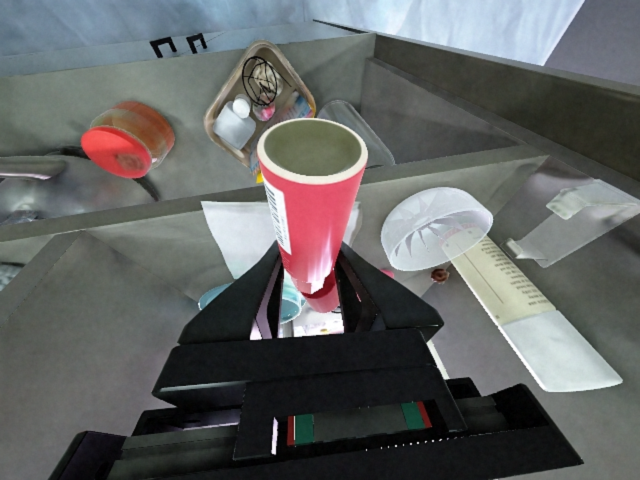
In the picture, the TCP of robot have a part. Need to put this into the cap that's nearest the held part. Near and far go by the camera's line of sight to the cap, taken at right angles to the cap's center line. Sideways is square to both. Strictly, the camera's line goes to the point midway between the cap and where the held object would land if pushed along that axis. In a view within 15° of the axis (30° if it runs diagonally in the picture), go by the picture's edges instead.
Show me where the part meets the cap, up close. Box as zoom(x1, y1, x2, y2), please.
zoom(200, 180, 350, 330)
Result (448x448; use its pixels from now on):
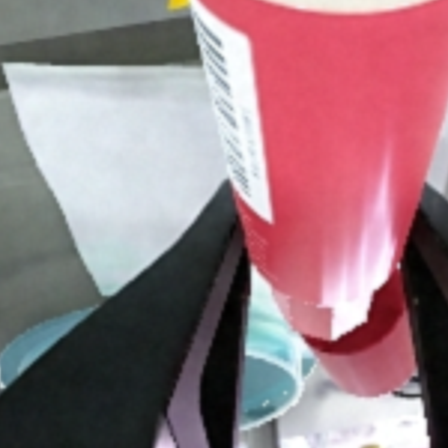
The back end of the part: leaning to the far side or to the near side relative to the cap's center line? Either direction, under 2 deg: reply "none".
Near side
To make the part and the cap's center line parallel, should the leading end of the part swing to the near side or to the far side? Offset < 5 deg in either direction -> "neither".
Near side
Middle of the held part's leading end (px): [324, 290]
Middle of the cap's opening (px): [347, 297]
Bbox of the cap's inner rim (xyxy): [294, 249, 402, 351]
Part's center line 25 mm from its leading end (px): [325, 252]
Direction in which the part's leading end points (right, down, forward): [-0.06, 0.54, 0.84]
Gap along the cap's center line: 5 mm
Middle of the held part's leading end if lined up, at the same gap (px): [343, 288]
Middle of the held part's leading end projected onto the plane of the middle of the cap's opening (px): [328, 299]
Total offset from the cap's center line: 6 mm
